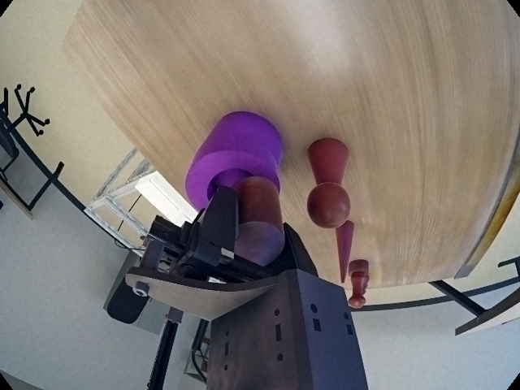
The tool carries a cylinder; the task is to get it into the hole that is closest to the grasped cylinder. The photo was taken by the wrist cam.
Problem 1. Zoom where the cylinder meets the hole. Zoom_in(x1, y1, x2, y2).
zoom_in(160, 150, 320, 310)
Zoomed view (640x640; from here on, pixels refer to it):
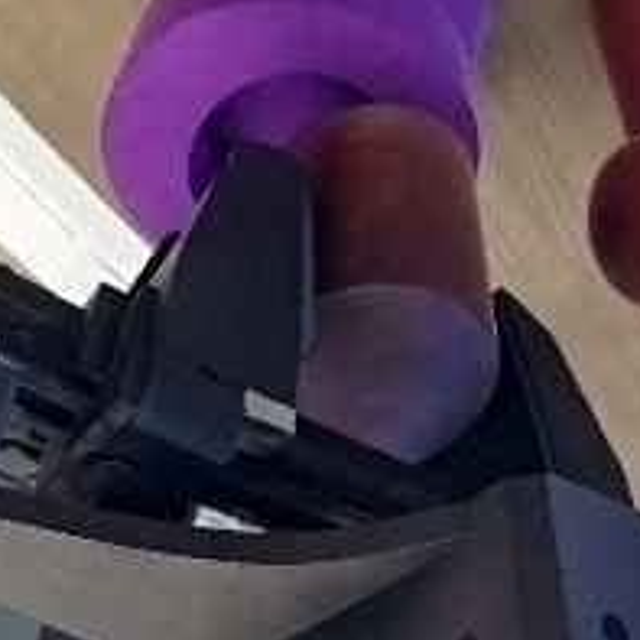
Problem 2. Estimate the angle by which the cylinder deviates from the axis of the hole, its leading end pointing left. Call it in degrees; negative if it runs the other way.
-1
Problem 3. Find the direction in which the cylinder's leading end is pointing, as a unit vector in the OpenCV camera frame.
[-0.02, -0.60, 0.80]
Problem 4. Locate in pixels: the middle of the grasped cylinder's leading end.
(362,207)
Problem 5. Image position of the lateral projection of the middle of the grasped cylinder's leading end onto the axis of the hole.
(282,218)
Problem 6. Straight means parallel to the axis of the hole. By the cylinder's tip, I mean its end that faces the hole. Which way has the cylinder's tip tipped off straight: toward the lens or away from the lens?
Away from the lens, by 5°.
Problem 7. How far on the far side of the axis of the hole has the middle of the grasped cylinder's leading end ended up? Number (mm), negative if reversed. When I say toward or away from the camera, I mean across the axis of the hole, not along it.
-3.6
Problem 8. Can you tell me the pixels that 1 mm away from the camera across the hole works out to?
4.3
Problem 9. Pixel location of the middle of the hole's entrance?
(288,167)
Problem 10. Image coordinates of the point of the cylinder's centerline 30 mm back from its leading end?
(359,342)
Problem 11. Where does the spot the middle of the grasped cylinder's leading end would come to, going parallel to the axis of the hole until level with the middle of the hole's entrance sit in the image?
(362,155)
